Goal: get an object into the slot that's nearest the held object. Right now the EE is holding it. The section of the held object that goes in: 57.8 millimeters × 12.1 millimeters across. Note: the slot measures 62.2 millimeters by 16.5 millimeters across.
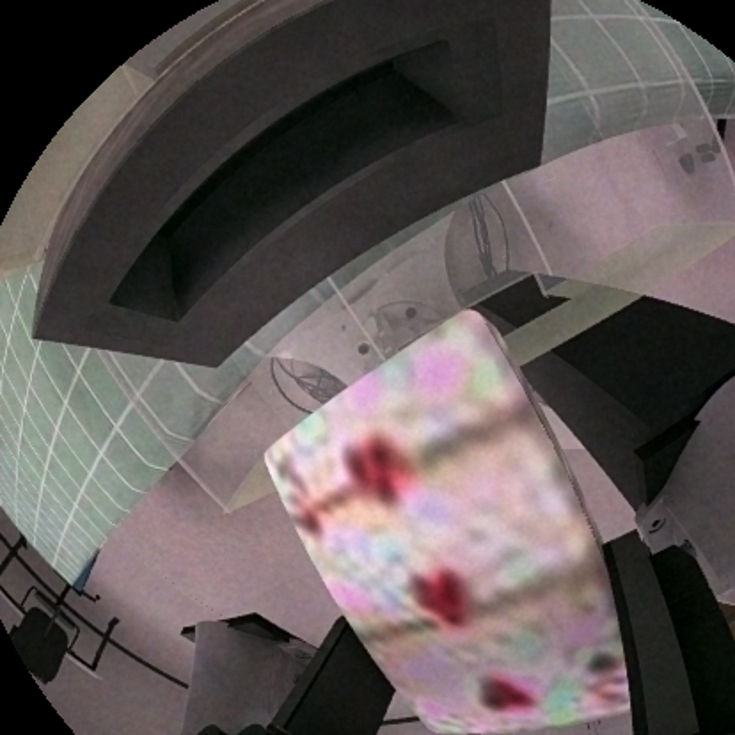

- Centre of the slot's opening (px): (268, 185)
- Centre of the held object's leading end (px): (357, 390)
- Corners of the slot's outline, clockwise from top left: (107, 303), (447, 38), (464, 120), (178, 322)
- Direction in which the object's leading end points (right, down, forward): [-0.45, -0.89, 0.10]
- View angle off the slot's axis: 35°
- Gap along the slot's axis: 25 mm
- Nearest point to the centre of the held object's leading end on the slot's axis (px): (321, 312)
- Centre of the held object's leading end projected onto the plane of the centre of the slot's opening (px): (313, 295)
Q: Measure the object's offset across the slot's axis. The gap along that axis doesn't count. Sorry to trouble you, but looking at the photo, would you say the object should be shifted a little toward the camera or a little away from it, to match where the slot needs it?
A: toward
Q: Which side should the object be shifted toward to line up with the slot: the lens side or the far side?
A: the lens side
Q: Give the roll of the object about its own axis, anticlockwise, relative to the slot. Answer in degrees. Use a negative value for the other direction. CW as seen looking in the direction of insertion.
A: 13
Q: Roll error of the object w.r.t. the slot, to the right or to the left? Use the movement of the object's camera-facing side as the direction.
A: Left
